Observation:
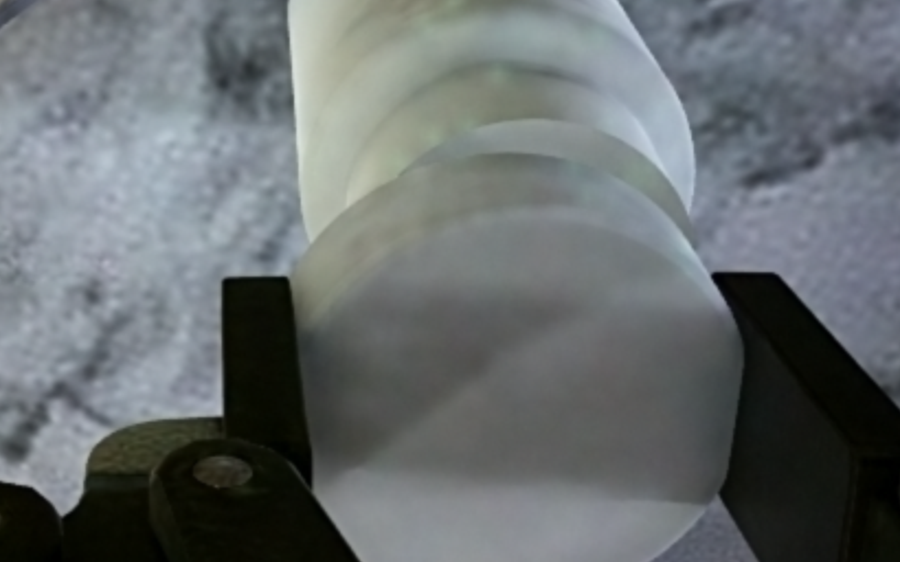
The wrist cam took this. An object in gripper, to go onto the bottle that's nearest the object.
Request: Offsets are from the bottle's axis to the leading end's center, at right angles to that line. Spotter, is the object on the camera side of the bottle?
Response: Yes

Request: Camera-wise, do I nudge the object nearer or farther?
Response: farther

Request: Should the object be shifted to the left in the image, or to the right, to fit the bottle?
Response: It should be shifted to the right.

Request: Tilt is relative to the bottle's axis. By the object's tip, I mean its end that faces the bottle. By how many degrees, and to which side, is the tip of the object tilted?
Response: 3° to the left
